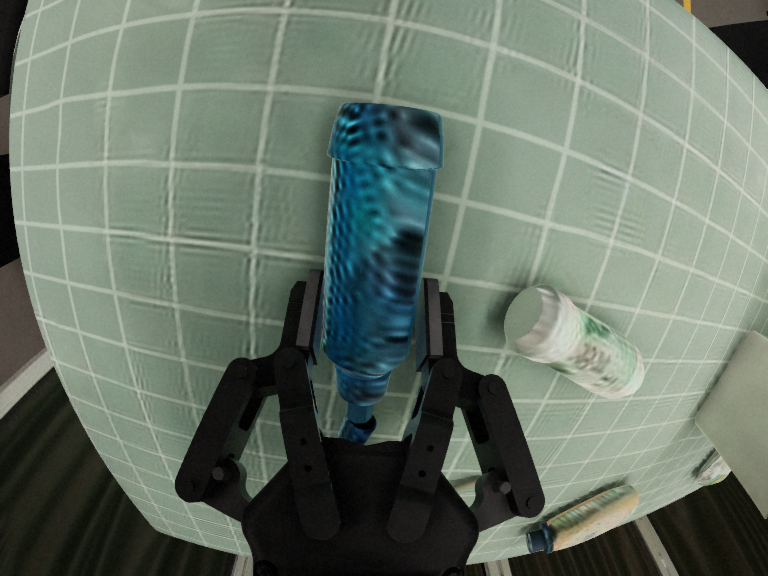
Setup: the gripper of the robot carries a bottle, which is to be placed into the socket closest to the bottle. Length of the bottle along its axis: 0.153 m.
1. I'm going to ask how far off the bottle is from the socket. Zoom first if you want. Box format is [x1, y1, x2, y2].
[290, 330, 410, 450]
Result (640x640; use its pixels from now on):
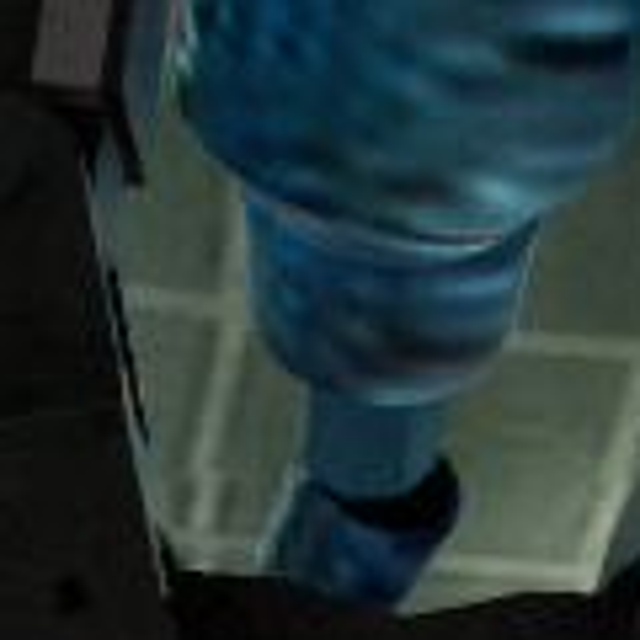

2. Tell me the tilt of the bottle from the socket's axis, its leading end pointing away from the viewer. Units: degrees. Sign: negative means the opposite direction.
9

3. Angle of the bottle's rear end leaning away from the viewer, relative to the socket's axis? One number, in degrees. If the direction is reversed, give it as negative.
-9

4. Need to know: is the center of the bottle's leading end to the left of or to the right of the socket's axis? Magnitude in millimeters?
left, 2.7 mm

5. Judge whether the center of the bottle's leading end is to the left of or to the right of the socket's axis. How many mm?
left, 2.7 mm

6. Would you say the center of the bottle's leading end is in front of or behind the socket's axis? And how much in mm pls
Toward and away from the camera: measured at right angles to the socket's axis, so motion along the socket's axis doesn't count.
in front, 1.1 mm

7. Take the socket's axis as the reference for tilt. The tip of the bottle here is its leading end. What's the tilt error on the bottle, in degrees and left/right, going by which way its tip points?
13° right

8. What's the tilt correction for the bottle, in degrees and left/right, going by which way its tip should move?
13° left
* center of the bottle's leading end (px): (367, 448)
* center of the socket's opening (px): (383, 472)
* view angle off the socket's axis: 47°
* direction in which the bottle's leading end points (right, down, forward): [-0.11, 0.88, 0.47]
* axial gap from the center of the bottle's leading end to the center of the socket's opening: 3.1 mm
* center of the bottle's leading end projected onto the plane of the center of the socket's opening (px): (357, 467)
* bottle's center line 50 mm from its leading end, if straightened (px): (551, 82)
